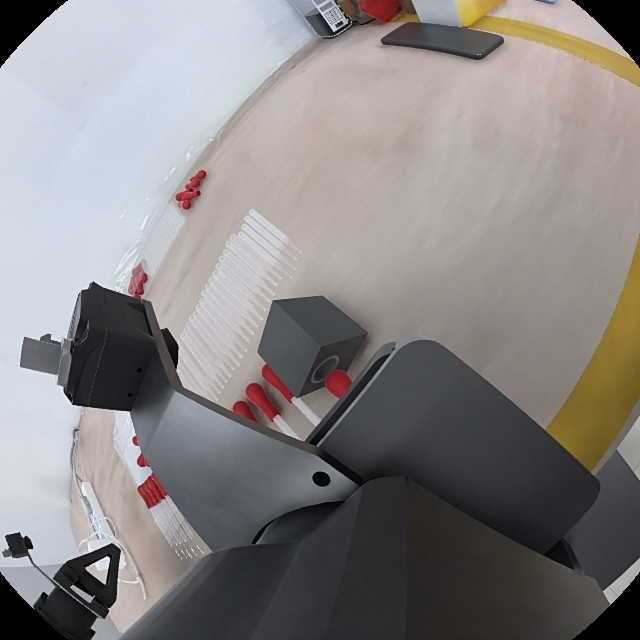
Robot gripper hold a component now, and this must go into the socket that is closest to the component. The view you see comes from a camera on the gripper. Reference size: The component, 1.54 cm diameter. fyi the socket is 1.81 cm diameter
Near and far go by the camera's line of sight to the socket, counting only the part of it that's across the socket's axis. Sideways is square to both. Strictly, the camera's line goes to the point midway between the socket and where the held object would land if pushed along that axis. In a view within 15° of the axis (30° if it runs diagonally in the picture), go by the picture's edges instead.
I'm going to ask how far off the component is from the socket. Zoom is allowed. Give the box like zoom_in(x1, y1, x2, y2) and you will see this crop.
zoom_in(270, 330, 370, 430)
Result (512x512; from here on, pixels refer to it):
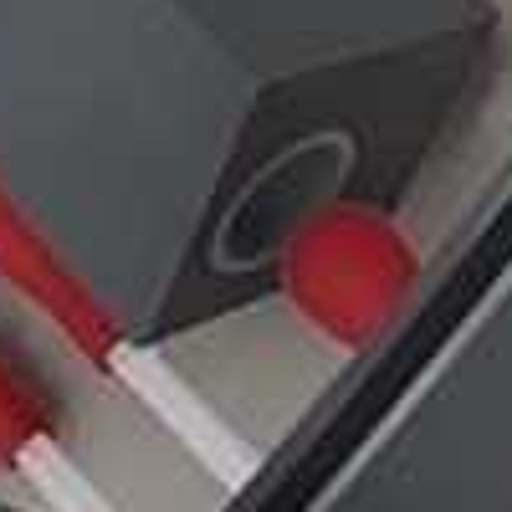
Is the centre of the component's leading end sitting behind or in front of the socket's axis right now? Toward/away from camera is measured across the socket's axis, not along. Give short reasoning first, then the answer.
Leading end at (305, 226), socket at (284, 203)
Gap along the axis ≈ 0.9 mm
Pushed straight in, it lands at (300, 221)
Its miss has a component of 23.8 px away from the viewer
Scale that way ≈ 3.25 px/mm
Offset = 23.8 / 3.25 = 7.3 mm
So: behind
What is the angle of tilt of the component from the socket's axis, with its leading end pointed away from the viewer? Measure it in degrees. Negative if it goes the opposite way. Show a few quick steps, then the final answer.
If it were straight, the component would be seen about 68° from end-on
It's seen about 62° from end-on
Its tail end leans 68 - 62 = 6° toward the viewer, so its leading end points away from the viewer
So: +6
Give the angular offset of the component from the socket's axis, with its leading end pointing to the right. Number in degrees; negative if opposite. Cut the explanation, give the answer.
+1
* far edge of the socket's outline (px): (305, 224)
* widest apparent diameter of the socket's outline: 156 px
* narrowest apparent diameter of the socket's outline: 61 px
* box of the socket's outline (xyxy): [223, 143, 341, 262]
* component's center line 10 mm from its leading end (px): (357, 279)
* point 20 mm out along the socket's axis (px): (401, 318)
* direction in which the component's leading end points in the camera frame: [-0.60, -0.53, 0.60]
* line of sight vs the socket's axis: 67°
